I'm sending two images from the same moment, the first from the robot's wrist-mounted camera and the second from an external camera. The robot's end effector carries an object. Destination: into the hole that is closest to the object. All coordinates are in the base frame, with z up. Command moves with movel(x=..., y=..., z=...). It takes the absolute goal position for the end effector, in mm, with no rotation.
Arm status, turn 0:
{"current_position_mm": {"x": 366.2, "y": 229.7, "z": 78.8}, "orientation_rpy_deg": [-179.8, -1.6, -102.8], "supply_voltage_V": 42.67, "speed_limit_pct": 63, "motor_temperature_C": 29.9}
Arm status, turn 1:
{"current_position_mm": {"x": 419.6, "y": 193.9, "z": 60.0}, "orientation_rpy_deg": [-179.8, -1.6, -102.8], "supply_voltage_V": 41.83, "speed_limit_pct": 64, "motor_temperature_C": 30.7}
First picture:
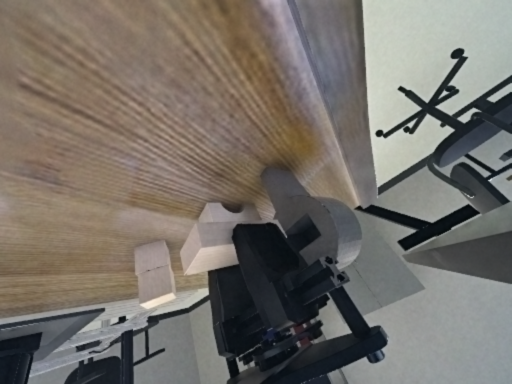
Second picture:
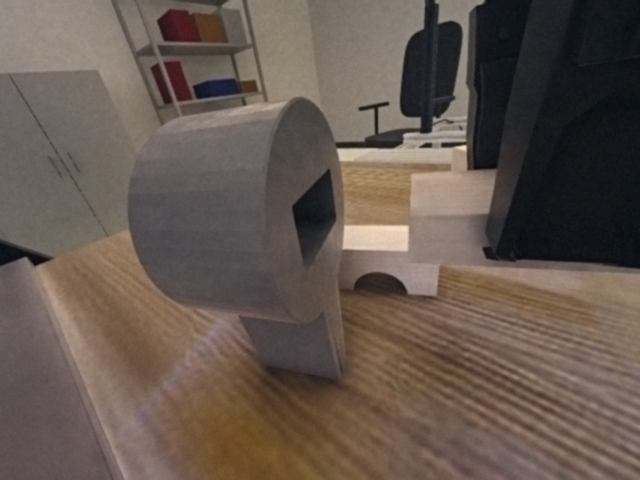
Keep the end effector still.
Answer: movel(x=419.6, y=193.9, z=60.0)

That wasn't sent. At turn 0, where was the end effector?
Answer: {"x": 366.2, "y": 229.7, "z": 78.8}
